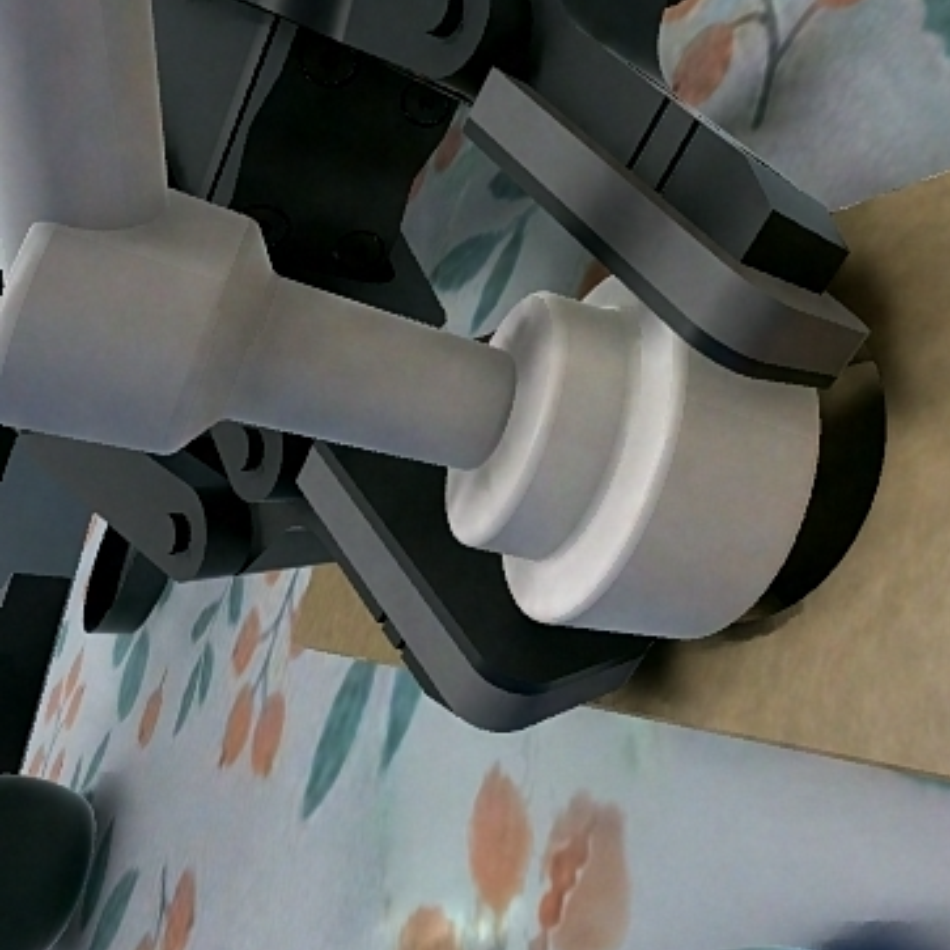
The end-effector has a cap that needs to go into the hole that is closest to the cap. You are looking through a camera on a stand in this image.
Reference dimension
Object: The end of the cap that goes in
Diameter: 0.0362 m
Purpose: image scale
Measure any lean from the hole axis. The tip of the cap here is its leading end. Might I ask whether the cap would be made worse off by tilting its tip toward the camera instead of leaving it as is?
Yes
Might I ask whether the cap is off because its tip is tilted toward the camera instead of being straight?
Yes
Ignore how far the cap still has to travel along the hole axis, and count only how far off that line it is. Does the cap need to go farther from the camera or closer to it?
Closer to the camera, by 1 mm.
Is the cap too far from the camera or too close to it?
Too far from the camera, by 1 mm.
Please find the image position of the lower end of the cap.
[714, 472]
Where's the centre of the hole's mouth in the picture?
[750, 454]
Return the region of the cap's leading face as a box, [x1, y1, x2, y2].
[631, 320, 825, 638]
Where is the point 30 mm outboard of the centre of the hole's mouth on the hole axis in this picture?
[502, 367]
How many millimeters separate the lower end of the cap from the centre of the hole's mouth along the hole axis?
3 mm
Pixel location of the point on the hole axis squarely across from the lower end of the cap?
[732, 448]
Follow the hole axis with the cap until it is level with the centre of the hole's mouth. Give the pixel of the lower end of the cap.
[733, 478]
